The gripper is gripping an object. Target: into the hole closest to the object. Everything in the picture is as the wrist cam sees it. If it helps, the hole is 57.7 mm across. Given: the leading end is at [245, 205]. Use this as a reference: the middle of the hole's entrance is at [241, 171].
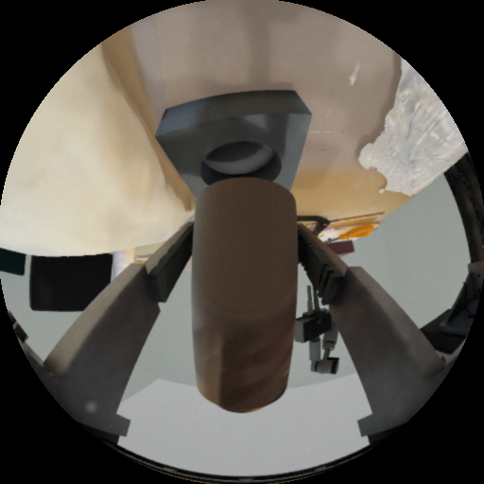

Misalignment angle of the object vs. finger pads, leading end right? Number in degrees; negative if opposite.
0
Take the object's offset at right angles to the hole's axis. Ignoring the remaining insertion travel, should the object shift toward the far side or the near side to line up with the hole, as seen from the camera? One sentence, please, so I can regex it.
It should shift toward the far side.
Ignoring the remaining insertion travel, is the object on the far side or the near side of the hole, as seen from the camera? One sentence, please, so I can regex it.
It is on the near side.
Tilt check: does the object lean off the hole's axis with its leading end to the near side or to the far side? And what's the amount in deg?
Far side, 1°
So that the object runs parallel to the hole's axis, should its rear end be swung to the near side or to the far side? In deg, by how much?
Far side, 1°
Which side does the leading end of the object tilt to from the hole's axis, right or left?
Right
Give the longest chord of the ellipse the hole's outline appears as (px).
82 px
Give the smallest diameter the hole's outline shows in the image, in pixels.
51 px
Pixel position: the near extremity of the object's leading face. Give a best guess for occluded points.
[242, 175]
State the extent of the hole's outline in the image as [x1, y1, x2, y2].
[199, 141, 281, 192]
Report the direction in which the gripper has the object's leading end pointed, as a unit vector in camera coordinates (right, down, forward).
[0.02, -0.96, 0.27]
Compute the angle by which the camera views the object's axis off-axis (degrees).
62°
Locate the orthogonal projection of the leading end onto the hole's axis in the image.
[245, 212]
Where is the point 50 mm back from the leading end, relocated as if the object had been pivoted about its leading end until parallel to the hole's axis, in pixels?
[255, 296]
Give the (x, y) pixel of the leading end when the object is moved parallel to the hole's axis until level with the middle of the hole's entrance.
[240, 163]
